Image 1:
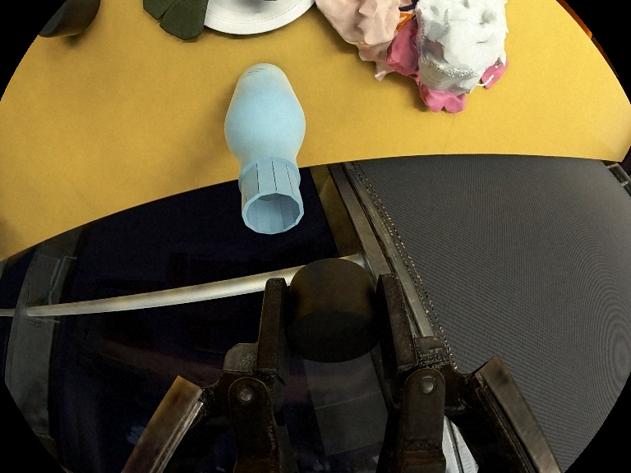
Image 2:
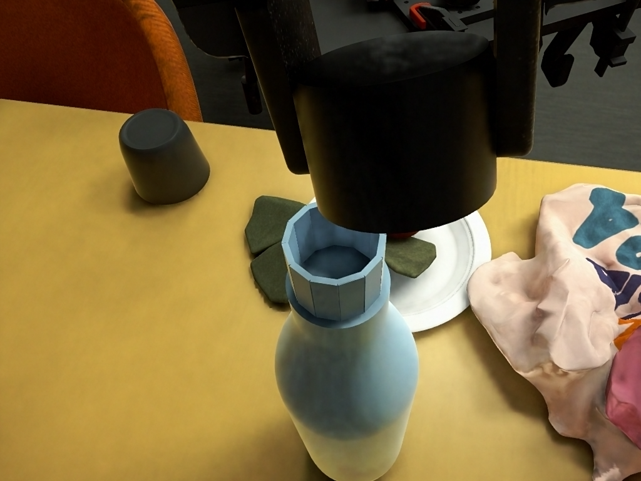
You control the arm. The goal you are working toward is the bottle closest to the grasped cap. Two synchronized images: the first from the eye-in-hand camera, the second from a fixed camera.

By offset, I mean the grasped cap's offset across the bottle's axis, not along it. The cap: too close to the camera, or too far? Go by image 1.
Too far
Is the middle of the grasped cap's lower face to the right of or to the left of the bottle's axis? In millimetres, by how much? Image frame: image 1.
18.9 mm right
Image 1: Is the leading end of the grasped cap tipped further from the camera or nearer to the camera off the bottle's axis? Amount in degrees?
23 degrees further
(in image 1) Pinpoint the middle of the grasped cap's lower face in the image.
(331, 291)
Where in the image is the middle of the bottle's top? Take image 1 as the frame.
(273, 214)
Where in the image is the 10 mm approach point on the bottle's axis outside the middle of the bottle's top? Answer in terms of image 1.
(275, 229)
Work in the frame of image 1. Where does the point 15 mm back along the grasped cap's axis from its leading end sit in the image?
(332, 316)
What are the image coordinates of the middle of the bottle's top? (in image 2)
(333, 238)
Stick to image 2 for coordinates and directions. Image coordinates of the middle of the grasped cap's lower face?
(403, 187)
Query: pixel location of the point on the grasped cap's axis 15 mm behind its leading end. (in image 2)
(396, 119)
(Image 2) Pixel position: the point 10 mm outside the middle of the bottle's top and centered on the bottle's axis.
(332, 219)
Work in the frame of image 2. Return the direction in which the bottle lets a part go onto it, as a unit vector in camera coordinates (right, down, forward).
[0.07, 0.55, 0.84]
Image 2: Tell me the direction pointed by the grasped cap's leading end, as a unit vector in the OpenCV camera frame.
[0.18, 0.83, 0.53]
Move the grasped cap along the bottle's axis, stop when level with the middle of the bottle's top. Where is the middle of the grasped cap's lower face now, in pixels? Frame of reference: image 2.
(392, 281)
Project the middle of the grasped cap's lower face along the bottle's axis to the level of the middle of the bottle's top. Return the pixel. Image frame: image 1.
(311, 221)
